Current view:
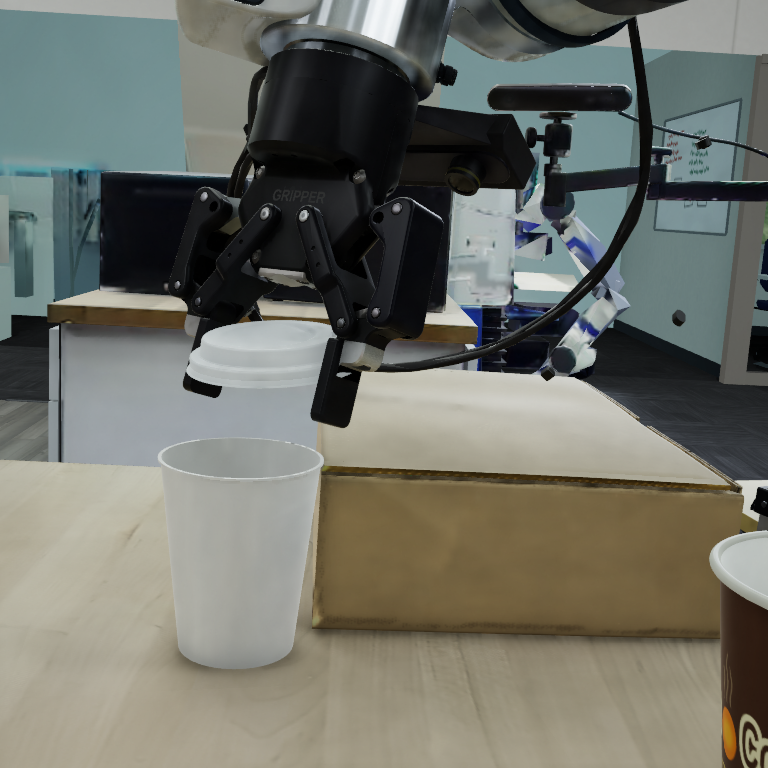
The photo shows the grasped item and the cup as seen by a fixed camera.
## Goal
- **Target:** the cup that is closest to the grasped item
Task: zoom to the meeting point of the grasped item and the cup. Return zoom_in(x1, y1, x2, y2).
zoom_in(20, 220, 450, 650)
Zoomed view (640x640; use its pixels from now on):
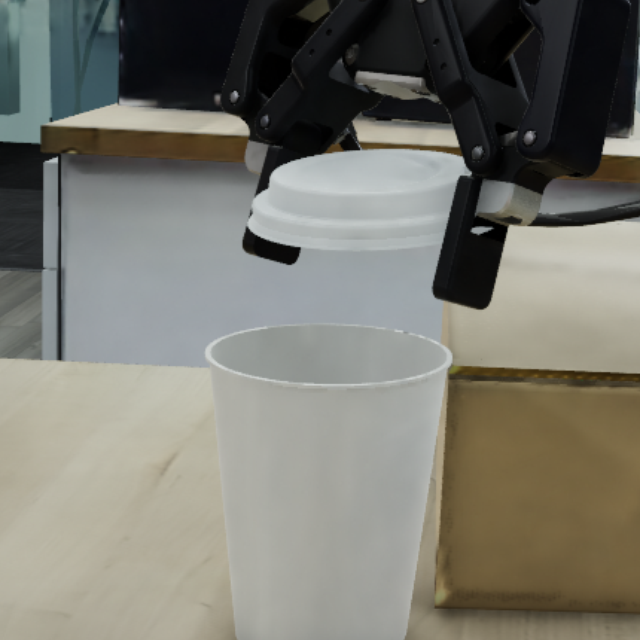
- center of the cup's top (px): (330, 352)
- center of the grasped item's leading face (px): (377, 216)
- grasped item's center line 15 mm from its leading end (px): (375, 171)
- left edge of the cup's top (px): (204, 349)
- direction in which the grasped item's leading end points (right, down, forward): [0.01, 0.96, 0.26]
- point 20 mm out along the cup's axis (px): (332, 289)
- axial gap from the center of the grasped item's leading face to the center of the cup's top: 39.4 mm
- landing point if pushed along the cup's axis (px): (373, 334)
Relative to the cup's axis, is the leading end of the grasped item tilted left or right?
right
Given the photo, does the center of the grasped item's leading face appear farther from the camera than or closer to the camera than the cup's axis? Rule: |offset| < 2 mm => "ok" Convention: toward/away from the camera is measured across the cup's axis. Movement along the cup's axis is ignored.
farther
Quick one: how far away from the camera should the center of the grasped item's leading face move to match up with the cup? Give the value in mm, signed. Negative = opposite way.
-24.3
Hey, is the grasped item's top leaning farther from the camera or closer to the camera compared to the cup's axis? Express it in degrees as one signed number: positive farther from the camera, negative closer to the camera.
-5
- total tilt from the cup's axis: 7 degrees
